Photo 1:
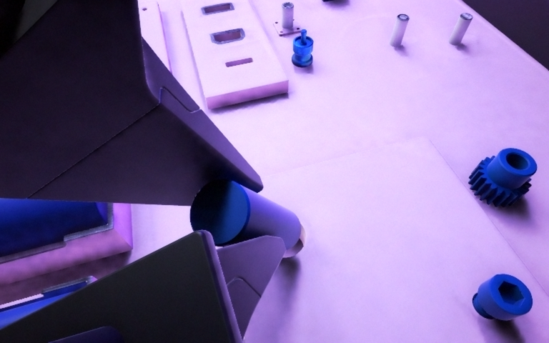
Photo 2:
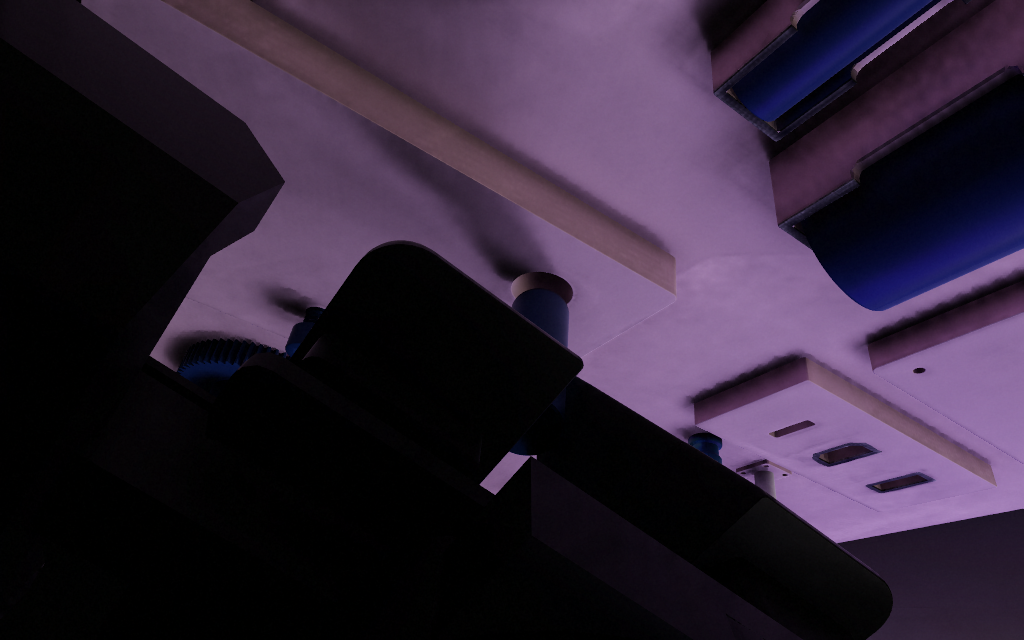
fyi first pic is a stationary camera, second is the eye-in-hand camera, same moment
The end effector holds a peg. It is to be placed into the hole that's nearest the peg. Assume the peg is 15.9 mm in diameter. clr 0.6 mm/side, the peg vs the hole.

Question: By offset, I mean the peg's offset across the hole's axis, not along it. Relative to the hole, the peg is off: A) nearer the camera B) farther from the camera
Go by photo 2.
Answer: A

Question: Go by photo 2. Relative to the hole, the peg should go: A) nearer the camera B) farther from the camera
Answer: B

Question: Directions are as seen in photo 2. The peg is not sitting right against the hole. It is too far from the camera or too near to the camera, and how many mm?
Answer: Too near to the camera, by 1.9 mm.

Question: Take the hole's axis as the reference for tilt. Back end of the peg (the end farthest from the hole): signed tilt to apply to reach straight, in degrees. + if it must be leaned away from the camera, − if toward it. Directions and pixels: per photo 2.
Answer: 26°

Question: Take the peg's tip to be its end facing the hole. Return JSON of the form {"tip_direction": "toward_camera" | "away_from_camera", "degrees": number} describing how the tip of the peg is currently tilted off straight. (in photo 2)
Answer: {"tip_direction": "away_from_camera", "degrees": 26}

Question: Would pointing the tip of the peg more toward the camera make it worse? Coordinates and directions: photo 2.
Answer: No
